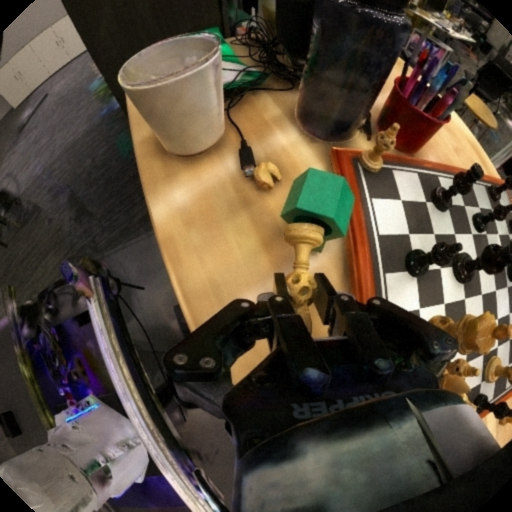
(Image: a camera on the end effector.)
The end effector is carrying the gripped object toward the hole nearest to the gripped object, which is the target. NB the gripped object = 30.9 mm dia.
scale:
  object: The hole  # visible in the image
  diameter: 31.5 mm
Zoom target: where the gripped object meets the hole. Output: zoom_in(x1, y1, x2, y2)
zoom_in(220, 170, 380, 330)
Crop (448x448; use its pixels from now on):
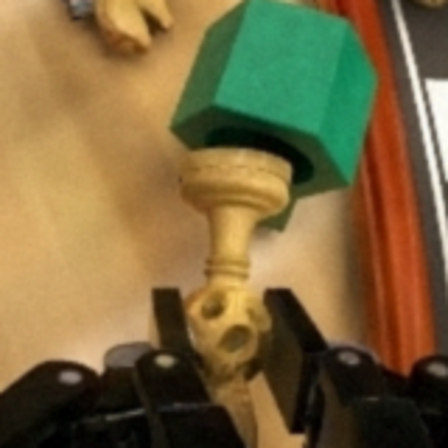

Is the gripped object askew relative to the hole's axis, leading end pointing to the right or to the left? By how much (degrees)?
15 deg left

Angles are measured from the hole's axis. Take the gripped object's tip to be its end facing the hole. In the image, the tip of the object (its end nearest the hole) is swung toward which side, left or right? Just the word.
left
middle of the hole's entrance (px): (258, 157)
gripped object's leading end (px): (234, 168)
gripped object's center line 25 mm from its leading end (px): (229, 259)
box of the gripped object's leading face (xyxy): [178, 147, 292, 185]
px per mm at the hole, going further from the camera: 1.5
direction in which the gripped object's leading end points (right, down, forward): [0.11, -0.97, 0.20]
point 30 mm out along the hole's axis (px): (224, 259)
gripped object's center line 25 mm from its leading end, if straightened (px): (204, 253)
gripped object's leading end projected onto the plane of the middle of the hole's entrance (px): (240, 151)
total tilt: 15 deg
